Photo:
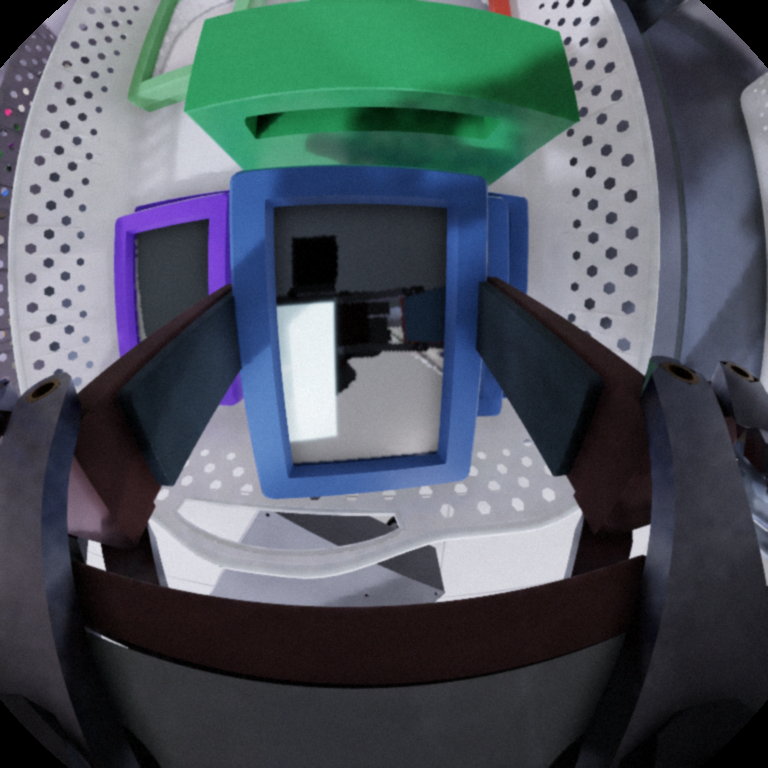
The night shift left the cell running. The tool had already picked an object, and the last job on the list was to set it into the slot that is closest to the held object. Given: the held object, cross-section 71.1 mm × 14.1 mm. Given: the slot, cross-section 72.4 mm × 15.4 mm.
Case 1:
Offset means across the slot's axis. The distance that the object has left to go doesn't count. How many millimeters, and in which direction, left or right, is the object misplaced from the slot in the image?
3.3 mm, left

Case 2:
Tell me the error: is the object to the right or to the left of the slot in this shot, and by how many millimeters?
To the left, 3.3 millimeters

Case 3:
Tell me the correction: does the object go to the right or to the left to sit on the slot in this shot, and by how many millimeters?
To the right, 3.3 millimeters

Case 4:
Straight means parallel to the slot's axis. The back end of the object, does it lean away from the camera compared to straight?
Yes
